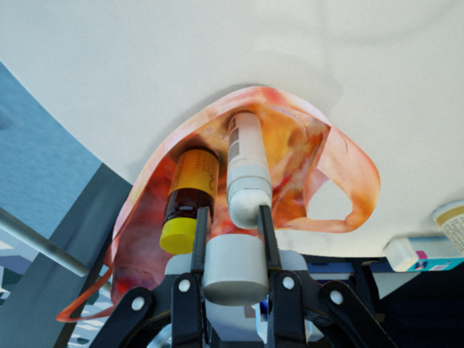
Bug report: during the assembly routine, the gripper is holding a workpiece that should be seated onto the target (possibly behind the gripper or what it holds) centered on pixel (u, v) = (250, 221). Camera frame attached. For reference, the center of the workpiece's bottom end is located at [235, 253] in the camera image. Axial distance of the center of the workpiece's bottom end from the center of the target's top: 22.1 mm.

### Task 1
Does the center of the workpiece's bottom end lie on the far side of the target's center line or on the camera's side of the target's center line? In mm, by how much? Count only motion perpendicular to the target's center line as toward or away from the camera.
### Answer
Camera's side, 2.6 mm
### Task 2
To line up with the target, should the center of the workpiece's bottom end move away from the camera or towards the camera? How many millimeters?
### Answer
Away, 2.6 mm
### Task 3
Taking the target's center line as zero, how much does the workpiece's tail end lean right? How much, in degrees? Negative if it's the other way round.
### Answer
0.3
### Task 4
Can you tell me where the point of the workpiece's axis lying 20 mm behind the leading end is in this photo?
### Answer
[235, 294]
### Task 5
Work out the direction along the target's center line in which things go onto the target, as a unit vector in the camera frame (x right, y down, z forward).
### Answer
[0.01, -0.70, 0.72]
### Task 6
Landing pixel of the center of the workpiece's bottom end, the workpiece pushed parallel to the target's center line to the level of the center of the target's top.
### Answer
[235, 219]
